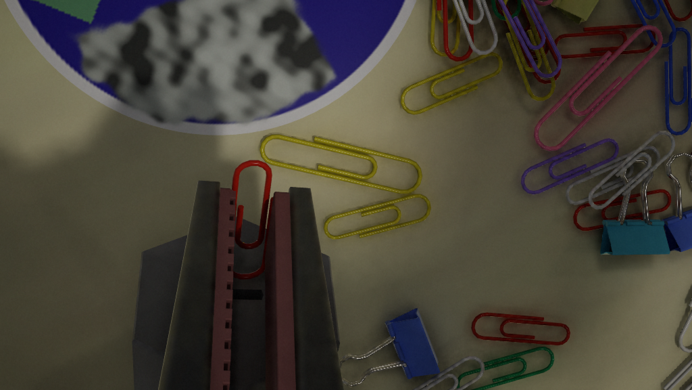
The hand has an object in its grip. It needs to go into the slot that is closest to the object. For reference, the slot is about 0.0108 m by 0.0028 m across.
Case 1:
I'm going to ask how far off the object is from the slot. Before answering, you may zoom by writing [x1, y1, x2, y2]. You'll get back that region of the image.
[180, 160, 350, 330]
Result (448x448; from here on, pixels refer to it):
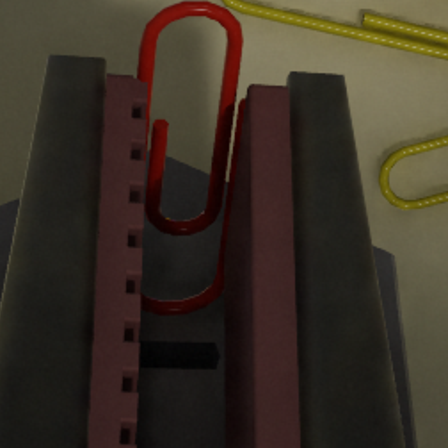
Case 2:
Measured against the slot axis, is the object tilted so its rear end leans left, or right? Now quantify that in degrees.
right, 1°
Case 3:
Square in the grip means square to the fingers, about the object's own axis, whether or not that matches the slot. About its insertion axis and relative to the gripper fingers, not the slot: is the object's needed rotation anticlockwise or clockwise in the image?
clockwise
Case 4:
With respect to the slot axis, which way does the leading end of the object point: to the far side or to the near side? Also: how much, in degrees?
0°
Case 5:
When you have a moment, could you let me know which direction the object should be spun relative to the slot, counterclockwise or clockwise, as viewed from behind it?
Clockwise
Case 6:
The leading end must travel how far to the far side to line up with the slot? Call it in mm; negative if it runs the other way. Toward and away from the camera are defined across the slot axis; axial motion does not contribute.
-3.4
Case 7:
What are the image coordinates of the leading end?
(171, 312)
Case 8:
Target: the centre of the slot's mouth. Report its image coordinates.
(153, 354)
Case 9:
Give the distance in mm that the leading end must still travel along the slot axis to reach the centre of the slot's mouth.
1.4 mm
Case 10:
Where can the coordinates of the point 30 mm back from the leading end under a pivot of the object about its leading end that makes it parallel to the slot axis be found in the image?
(197, 38)
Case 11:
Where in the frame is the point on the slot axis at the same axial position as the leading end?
(154, 343)
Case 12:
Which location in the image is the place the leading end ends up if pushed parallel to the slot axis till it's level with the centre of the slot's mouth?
(170, 324)
